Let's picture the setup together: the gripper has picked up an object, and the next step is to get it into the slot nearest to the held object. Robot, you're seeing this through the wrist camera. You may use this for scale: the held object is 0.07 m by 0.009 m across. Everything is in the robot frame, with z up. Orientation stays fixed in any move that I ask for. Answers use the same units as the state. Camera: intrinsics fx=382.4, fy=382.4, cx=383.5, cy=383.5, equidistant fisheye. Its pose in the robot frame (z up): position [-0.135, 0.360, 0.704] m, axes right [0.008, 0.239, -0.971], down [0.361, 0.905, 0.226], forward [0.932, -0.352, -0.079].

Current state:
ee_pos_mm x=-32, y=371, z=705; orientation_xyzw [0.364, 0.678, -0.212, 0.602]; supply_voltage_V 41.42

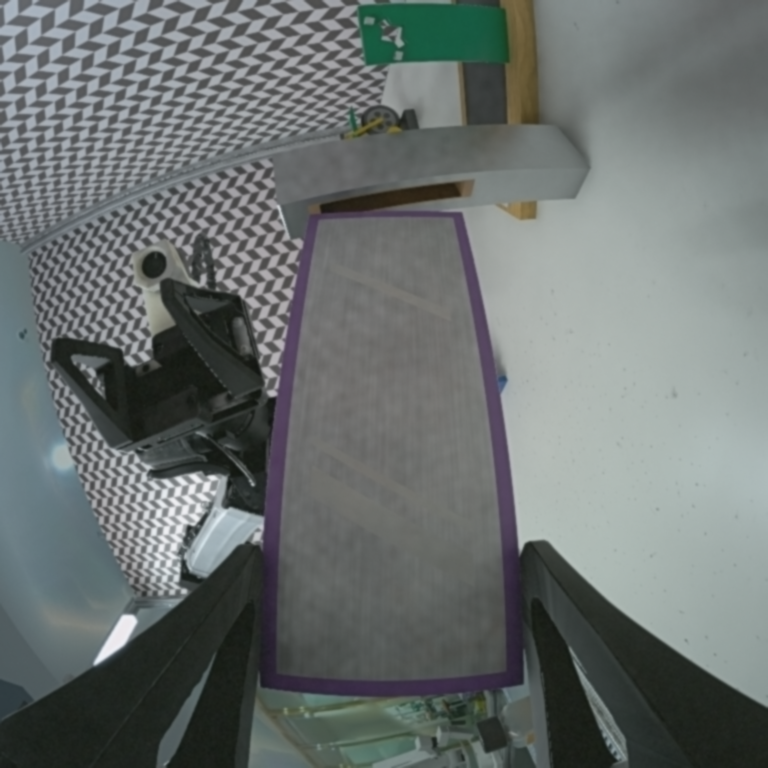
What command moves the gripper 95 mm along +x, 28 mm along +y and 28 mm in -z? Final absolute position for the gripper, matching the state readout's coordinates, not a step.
x=63, y=399, z=677
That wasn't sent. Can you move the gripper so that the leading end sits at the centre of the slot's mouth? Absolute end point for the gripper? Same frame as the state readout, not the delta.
x=-32, y=358, z=698
